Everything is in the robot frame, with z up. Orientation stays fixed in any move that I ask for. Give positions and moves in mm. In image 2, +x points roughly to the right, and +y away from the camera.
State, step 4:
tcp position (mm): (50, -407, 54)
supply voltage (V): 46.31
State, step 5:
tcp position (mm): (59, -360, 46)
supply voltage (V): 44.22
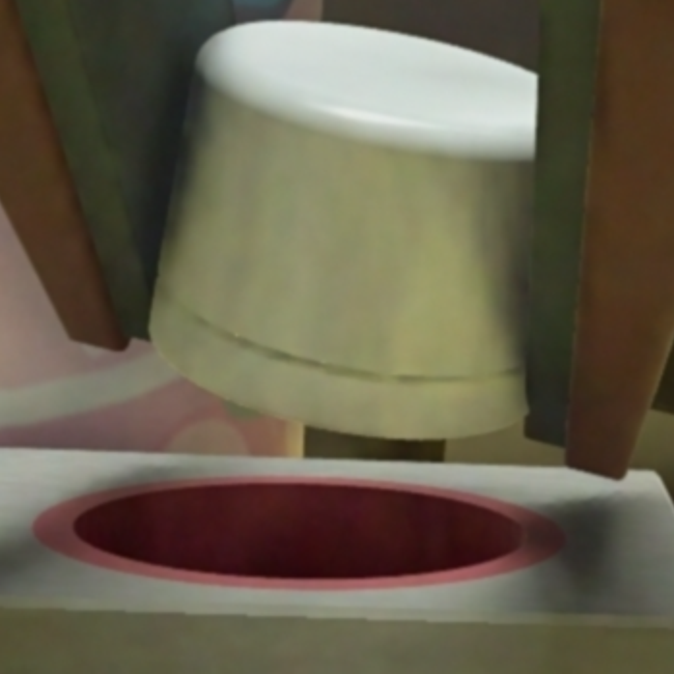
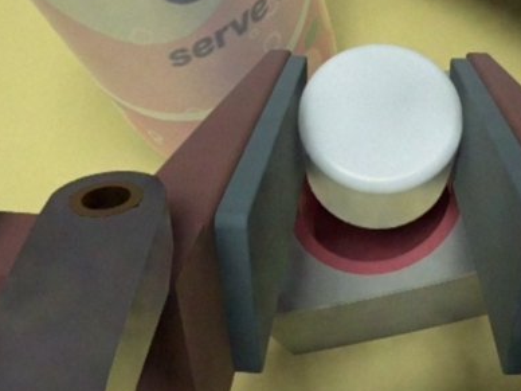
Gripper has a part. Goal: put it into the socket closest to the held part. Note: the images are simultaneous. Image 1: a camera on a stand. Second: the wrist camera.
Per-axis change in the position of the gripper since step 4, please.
(9, 47, -8)

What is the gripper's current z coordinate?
46 mm

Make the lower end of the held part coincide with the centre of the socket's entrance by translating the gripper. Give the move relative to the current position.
(-3, 1, -12)
